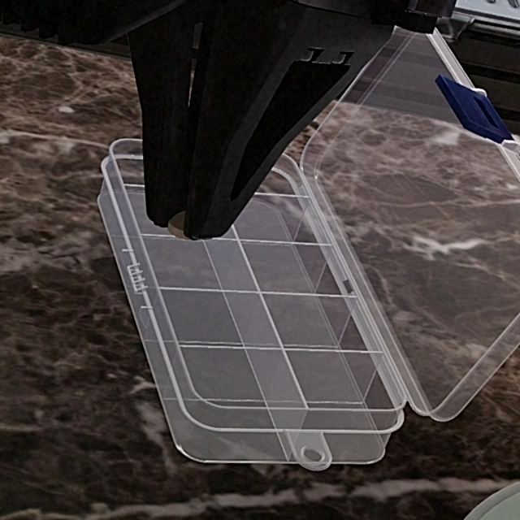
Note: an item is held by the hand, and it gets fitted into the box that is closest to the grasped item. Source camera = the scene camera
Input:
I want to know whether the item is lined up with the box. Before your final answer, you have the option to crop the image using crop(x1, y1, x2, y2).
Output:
crop(70, 80, 330, 340)
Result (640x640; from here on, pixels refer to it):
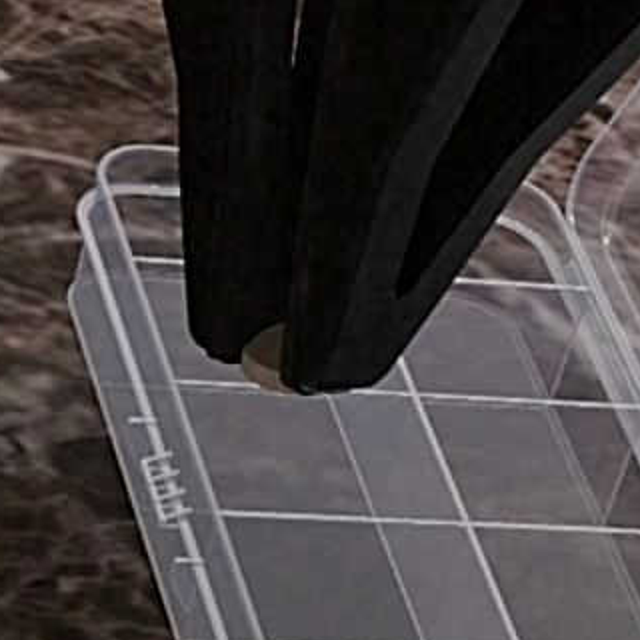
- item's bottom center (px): x=289, y=380
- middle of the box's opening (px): x=318, y=451
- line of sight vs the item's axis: 60°
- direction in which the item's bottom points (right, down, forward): [-0.13, 0.85, 0.51]
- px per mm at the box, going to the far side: 4.8
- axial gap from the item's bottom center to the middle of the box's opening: 5 mm
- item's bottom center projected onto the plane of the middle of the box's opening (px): x=279, y=412

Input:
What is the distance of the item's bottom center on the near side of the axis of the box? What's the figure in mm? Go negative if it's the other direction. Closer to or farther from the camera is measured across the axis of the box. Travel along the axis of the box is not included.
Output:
-6

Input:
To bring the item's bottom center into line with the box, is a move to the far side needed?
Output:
no

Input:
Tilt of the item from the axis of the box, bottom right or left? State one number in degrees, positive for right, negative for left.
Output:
8

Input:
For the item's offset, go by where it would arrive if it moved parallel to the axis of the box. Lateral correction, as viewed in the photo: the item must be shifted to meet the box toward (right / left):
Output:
Right

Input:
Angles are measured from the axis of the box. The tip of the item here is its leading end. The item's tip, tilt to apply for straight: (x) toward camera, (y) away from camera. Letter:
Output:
y

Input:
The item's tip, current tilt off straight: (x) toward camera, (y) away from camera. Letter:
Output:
x
